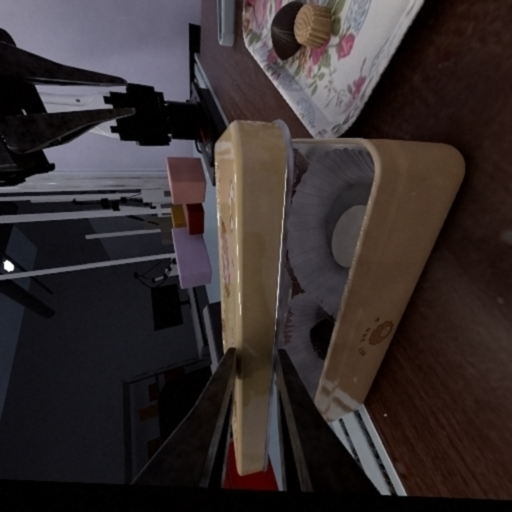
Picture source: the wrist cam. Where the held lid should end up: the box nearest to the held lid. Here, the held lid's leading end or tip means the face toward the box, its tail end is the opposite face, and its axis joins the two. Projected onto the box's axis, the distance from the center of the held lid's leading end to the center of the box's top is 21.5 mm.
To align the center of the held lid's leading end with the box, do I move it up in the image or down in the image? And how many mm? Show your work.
Leading end at (249, 295), box at (277, 287)
Gap along the axis ≈ 21.5 mm
Pushed straight on, it lands at (277, 289)
Its miss has a component of 1.6 px down in the image
Scale that way ≈ 1.41 px/mm
Offset = 1.6 / 1.41 = 1.1 mm
=> 1.1 mm up

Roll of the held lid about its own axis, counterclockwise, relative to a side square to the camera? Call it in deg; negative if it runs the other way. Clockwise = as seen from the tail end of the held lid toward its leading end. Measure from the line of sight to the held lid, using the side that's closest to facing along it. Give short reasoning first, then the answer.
Across its leading end, its midline runs from (248, 390) to (252, 133)
Square to the camera, that would run from (265, 458) to (237, 167)
So it's rolled about 34° clockwise
=> -34

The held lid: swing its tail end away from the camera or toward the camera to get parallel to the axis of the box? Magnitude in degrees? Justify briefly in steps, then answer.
If it were straight, the held lid would be seen about 72° from end-on
It's seen about 80° from end-on
Its tail end leans 80 - 72 = 8° away from the camera, so its leading end points toward the camera
=> 8° toward

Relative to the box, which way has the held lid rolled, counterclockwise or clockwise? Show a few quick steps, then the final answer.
Across its leading end, its midline runs from (248, 390) to (252, 133)
Matched to the box, that would run from (246, 384) to (255, 133)
So it's rolled about 4° counterclockwise
=> counterclockwise

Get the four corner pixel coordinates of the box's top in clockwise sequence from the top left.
(252, 138), (391, 136), (304, 444), (247, 329)

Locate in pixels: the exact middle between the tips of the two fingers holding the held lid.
(256, 357)

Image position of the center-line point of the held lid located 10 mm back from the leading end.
(235, 297)

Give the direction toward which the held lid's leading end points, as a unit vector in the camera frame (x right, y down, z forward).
[0.98, -0.06, 0.21]

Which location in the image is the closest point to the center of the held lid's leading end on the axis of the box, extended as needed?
(250, 294)
